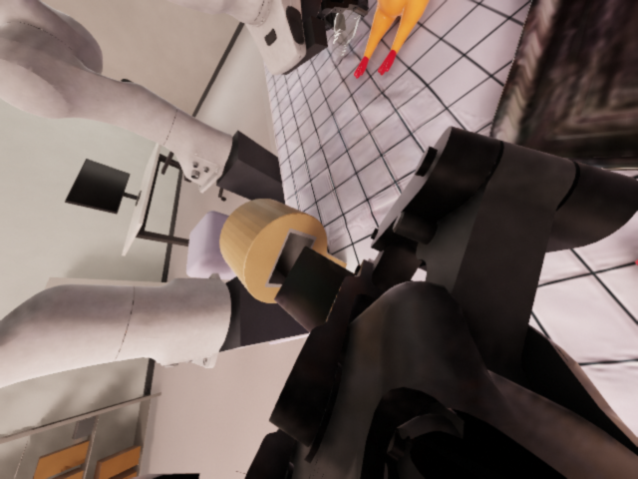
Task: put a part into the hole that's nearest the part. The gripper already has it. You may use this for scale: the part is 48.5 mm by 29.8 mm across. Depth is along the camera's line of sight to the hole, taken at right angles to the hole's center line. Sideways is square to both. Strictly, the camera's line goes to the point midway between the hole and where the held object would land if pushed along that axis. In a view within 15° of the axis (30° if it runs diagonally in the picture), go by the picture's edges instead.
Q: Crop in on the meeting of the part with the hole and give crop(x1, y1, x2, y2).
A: crop(240, 170, 380, 310)
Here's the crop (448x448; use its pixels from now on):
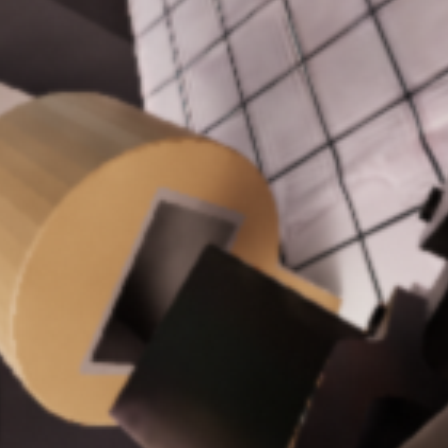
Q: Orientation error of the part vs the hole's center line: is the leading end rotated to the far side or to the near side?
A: near side
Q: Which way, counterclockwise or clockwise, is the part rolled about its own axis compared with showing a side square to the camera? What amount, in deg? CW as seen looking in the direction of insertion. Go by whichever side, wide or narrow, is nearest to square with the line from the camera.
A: counterclockwise, 10°
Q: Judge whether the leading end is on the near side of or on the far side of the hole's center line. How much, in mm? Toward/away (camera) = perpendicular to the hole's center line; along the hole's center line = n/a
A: near side, 3 mm
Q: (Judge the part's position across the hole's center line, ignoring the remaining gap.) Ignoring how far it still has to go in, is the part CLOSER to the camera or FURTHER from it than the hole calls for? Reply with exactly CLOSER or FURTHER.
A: CLOSER
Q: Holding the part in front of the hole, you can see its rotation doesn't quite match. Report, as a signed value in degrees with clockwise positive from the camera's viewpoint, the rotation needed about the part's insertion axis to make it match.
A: -10 degrees
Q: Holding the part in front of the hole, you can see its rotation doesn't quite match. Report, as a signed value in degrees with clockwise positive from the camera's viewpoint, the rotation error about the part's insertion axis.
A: +10 degrees
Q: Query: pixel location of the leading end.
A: (191, 336)
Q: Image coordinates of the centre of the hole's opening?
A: (167, 289)
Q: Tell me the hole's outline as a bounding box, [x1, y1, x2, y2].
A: [89, 198, 237, 367]
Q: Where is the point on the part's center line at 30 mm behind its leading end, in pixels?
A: (276, 397)
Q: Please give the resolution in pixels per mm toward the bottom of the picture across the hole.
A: 3.5
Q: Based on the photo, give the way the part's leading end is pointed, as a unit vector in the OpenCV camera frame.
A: [-0.72, -0.36, 0.59]
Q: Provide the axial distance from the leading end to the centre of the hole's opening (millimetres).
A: 21 mm
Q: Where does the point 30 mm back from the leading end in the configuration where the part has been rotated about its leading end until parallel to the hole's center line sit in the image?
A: (268, 398)
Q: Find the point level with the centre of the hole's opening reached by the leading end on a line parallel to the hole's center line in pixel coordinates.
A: (147, 301)
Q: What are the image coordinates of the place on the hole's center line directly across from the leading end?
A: (211, 322)
